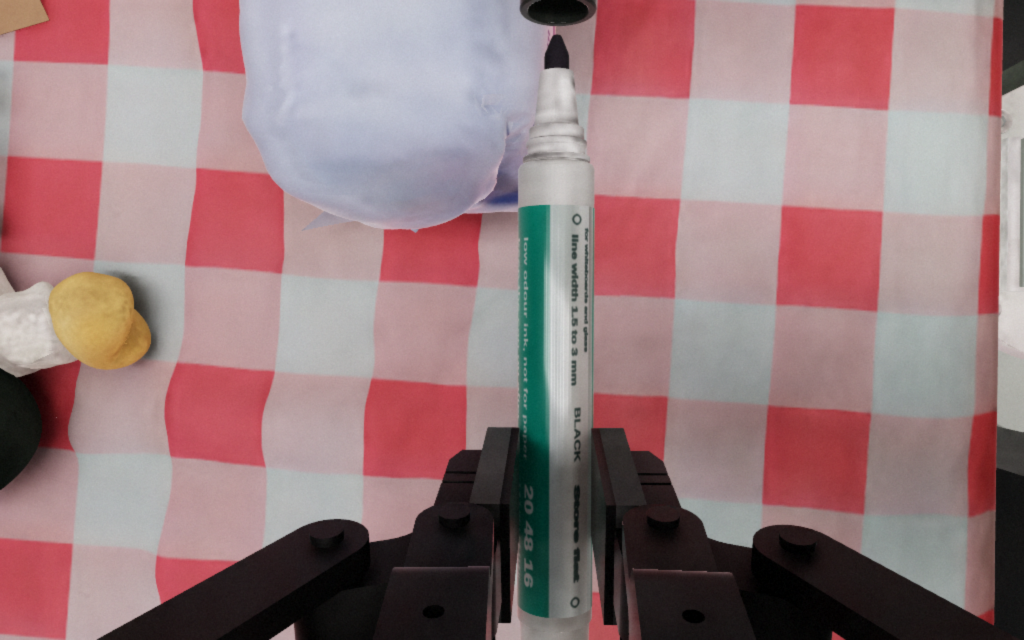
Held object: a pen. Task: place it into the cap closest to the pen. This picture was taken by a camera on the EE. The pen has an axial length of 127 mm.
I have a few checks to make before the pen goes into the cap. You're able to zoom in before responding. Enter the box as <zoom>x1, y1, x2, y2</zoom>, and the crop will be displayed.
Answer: <zoom>430, 0, 660, 230</zoom>
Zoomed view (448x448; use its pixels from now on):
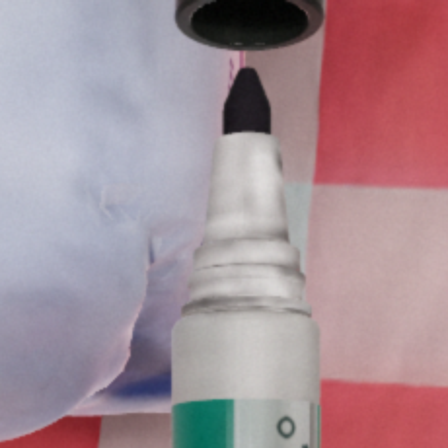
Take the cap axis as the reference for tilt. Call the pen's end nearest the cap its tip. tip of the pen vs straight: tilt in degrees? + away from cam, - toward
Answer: -2°
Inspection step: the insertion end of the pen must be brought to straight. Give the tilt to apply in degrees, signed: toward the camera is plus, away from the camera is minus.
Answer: -2°
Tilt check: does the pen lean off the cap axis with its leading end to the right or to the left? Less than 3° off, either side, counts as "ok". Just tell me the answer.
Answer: ok
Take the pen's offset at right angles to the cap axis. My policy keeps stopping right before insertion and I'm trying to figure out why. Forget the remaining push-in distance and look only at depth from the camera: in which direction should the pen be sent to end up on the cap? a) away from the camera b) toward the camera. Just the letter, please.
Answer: a
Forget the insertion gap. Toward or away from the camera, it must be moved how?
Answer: Away from the camera
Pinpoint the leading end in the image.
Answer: (247, 69)
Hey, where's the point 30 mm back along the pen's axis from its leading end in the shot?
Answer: (246, 355)
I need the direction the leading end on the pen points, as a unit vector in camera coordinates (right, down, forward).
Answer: [0.00, -1.00, -0.04]
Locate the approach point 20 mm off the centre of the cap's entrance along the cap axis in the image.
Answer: (246, 206)
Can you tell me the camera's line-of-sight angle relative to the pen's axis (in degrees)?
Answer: 71°
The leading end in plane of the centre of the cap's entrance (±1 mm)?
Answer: No
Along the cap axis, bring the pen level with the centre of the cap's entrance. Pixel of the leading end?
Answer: (248, 4)
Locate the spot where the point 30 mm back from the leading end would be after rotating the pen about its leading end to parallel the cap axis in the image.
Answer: (241, 353)
